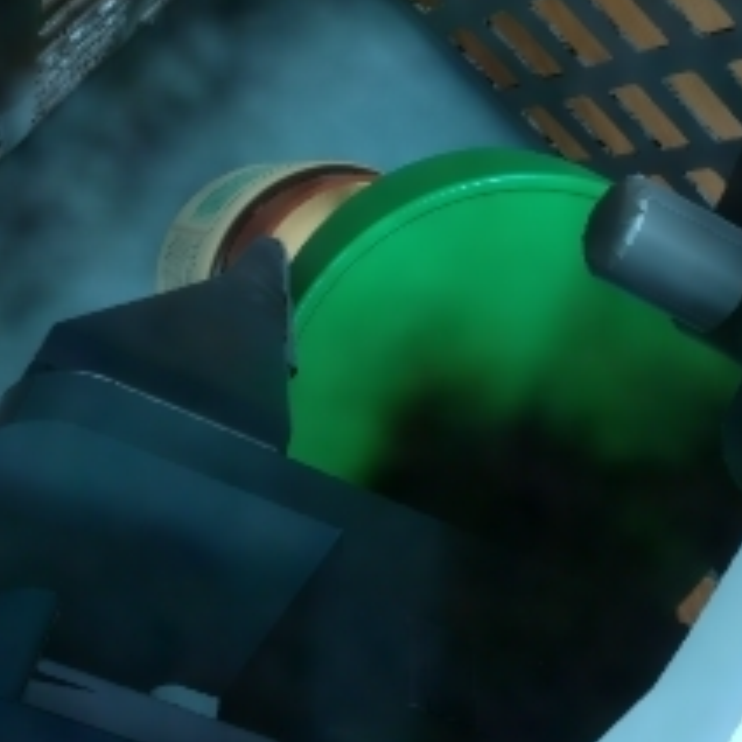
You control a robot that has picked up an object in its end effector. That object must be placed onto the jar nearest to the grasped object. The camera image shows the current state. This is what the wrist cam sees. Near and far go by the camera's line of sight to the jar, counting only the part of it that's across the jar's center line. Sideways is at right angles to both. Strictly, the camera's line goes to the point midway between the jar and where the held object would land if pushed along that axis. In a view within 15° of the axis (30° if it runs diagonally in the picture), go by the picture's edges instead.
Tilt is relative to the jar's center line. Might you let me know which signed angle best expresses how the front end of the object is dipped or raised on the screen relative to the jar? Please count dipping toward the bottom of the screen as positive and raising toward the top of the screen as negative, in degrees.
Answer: -14°
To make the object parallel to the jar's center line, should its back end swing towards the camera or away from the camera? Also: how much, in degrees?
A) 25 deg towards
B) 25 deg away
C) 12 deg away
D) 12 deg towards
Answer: C
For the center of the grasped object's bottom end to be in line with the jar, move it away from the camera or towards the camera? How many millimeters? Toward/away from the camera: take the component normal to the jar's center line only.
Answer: away, 15 mm
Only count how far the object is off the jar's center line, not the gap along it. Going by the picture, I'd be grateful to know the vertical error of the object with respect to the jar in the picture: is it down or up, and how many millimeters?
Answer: Down, 5 mm
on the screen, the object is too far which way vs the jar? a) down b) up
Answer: a
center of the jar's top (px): (367, 304)
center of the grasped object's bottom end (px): (487, 375)
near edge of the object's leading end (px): (273, 293)
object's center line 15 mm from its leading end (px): (512, 415)
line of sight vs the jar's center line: 23 deg
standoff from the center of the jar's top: 86 mm
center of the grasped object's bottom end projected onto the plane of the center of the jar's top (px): (300, 307)
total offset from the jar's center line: 16 mm
